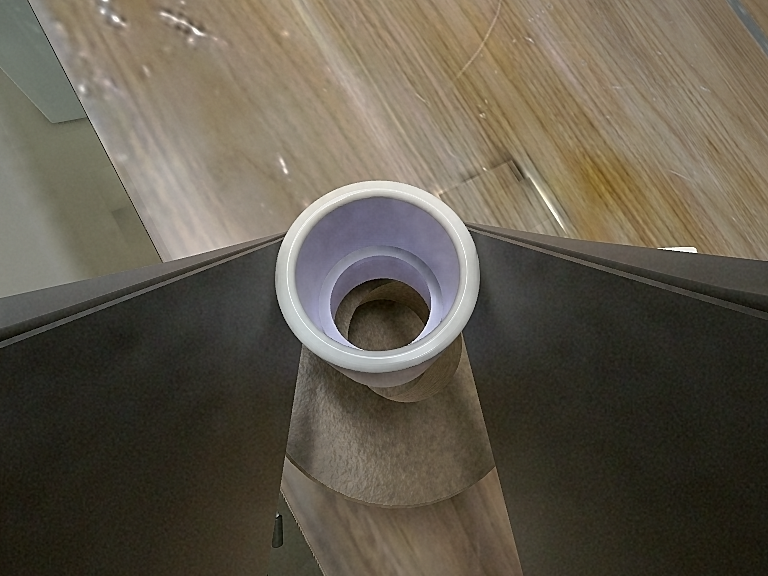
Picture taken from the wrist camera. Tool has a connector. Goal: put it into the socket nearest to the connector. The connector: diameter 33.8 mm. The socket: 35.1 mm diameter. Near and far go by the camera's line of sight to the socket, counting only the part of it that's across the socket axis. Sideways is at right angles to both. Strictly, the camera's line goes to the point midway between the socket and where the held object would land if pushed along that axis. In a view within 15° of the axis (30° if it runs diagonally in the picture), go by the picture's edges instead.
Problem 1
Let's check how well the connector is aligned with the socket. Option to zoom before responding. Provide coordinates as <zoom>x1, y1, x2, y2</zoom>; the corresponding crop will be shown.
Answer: <zoom>200, 180, 550, 530</zoom>
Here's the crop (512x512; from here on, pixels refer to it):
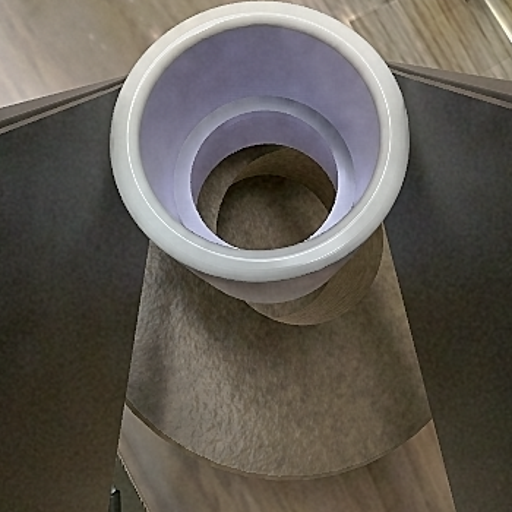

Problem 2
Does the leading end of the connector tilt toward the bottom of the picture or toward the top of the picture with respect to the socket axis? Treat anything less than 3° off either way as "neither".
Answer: Down

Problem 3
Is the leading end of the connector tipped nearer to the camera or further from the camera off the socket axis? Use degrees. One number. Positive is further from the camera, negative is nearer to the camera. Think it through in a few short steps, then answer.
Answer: Leading end at [267, 212]
30 mm back along its center line: [262, 164]
If it were straight, that would be at [321, 181]
The difference has a component of 44.1 px nearer to the camera
At about 6.9 px/mm, that's 44.1 / 6.9 = 6.4 mm
Its rear end leans asin(6.4 / 30) = 12° that way, so its leading end points further from the camera
Answer: 12

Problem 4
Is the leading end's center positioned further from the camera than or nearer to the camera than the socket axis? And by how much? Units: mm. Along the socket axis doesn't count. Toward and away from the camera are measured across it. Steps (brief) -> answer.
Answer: Leading end at [267, 212], socket at [302, 233]
Gap along the axis ≈ 4.5 mm
Pushed straight in, it lands at [262, 215]
Its miss has a component of 30.6 px nearer to the camera
Scale that way ≈ 4.8 px/mm
Offset = 30.6 / 4.8 = 6.4 mm
Answer: 6.4 mm nearer

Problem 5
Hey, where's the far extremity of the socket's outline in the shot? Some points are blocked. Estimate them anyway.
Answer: [374, 201]

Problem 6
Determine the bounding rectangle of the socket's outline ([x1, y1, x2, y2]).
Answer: [216, 148, 383, 324]

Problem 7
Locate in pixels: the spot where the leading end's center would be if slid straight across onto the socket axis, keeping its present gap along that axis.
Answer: [310, 230]
